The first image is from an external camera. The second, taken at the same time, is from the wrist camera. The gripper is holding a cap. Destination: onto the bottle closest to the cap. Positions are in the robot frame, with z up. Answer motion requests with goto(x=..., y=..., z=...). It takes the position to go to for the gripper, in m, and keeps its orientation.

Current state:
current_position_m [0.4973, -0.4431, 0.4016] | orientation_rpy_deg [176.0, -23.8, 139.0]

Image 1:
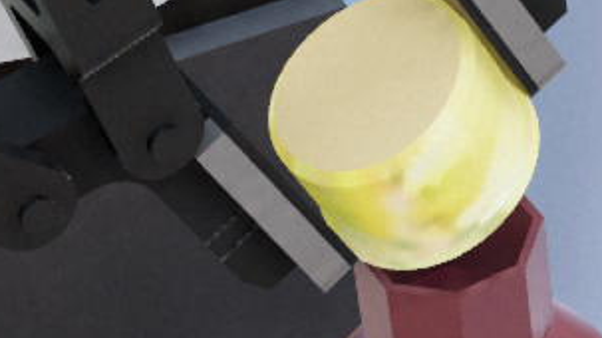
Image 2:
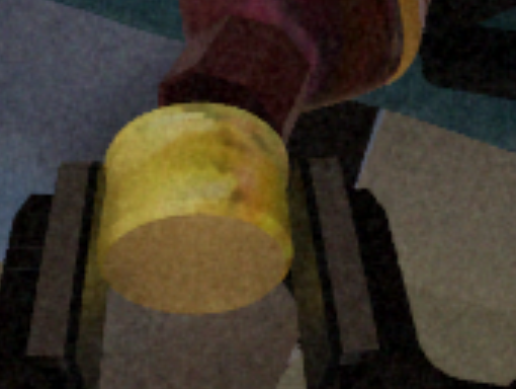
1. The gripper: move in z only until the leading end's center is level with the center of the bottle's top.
goto(x=0.4973, y=-0.4431, z=0.3891)
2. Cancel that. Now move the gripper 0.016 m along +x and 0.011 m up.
goto(x=0.5133, y=-0.4431, z=0.4126)
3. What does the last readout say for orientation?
[176.0, -23.8, 139.0]
